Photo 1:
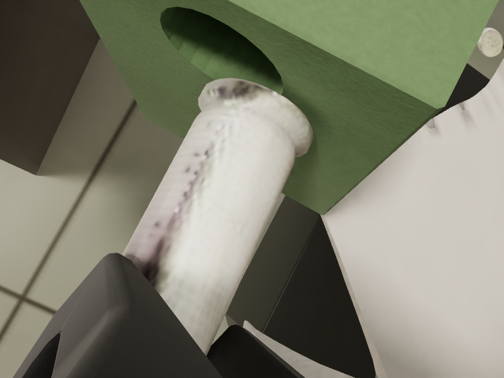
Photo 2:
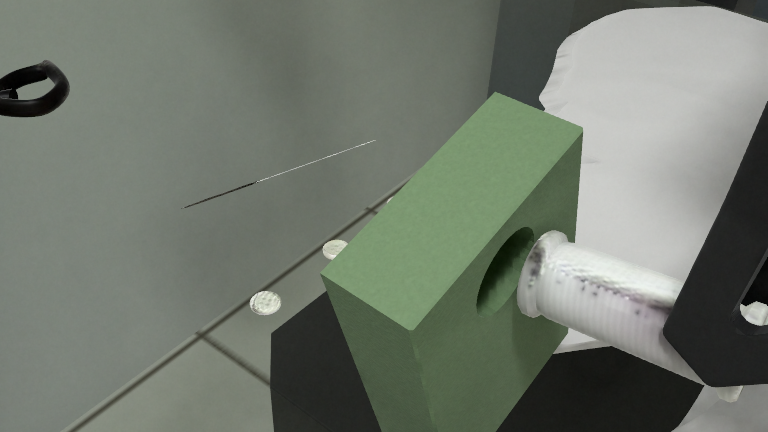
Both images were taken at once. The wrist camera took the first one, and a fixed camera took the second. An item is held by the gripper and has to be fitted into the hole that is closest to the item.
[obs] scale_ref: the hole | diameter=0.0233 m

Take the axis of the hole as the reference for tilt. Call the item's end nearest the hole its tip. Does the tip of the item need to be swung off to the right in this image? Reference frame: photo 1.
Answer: Yes.
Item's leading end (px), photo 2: [536, 271]
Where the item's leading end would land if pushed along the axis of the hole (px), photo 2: [527, 266]

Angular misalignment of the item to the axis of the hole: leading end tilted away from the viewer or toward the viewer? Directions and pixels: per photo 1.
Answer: Away
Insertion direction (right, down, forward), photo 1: [0.49, -0.85, 0.18]
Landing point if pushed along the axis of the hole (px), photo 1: [266, 100]
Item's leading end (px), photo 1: [259, 112]
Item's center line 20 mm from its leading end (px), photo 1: [212, 210]
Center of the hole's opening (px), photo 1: [221, 57]
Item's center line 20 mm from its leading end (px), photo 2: [616, 301]
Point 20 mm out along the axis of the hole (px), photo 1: [158, 158]

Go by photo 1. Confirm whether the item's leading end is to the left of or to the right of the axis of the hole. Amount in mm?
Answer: 10 mm right

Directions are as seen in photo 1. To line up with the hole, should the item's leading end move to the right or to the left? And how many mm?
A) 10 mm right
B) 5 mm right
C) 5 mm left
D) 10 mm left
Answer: D
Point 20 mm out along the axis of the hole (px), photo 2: [584, 315]
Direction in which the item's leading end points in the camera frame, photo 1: [0.40, -0.87, 0.28]
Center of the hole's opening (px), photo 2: [506, 272]

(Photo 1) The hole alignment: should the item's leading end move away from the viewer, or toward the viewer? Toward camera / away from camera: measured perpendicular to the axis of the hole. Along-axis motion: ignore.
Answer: Toward

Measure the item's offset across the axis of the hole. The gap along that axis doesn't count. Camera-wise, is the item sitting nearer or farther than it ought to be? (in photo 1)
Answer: farther
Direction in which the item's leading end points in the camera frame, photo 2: [-0.80, -0.30, 0.52]

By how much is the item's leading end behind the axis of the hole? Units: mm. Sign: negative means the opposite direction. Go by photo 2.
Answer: 12

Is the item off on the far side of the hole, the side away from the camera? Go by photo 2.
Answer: Yes
